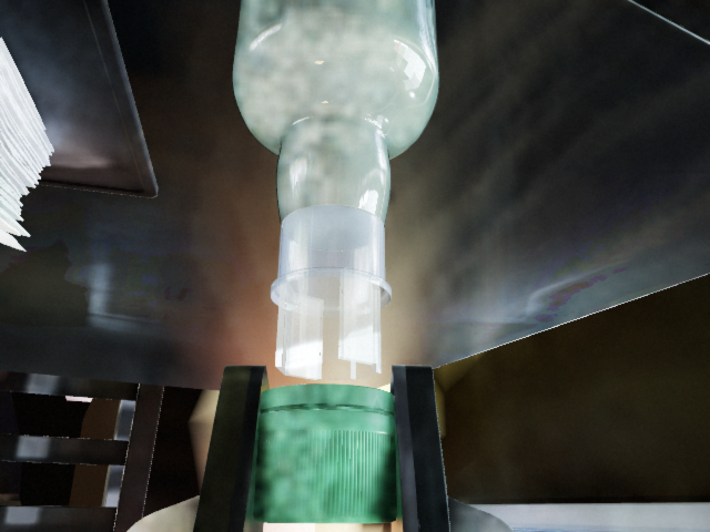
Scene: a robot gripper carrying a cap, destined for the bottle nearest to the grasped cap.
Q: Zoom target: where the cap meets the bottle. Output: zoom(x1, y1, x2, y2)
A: zoom(160, 232, 460, 532)
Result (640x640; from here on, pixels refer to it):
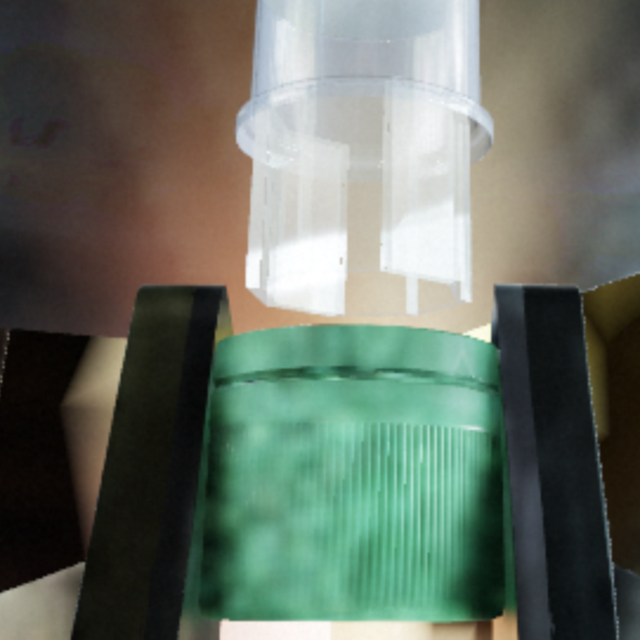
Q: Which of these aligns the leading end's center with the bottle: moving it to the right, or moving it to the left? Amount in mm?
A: 0 mm
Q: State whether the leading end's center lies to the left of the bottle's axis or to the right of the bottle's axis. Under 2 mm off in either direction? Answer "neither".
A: neither
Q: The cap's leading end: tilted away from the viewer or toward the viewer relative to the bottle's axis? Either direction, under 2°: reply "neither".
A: neither
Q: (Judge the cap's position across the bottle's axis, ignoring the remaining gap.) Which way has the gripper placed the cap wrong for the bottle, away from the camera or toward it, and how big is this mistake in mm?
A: Toward the camera, 3 mm.
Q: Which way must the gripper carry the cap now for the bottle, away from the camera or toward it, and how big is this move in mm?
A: Away from the camera, 3 mm.
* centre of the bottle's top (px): (361, 294)
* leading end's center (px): (356, 352)
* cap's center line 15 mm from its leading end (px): (352, 538)
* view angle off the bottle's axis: 78°
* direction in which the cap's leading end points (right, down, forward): [0.00, -0.92, 0.39]
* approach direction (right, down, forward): [0.01, -0.92, 0.39]
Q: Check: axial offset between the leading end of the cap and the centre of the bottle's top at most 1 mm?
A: no
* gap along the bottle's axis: 6 mm
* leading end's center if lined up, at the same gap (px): (359, 358)
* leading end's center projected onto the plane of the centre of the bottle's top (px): (358, 287)
